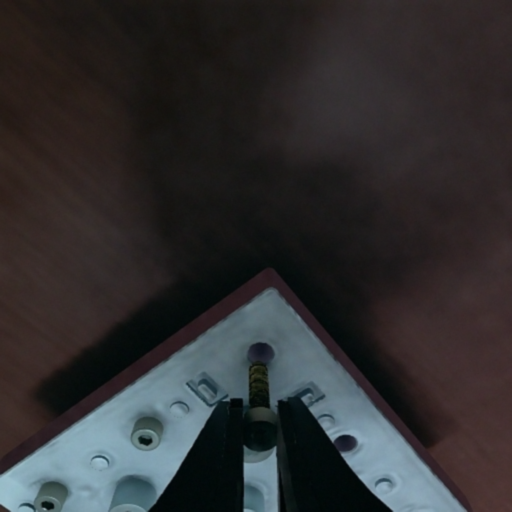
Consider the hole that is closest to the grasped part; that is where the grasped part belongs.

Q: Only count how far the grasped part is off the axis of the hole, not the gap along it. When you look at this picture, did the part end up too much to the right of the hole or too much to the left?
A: left
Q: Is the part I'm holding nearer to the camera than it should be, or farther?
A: It's farther than it should be.
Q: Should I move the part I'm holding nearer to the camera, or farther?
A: I should move it nearer.
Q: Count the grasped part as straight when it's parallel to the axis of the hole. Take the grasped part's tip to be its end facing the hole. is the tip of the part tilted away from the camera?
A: yes
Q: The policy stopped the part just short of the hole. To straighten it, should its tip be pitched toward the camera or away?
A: Its tip should be pitched toward the camera.
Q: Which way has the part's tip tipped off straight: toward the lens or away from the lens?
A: Away from the lens, by 2°.
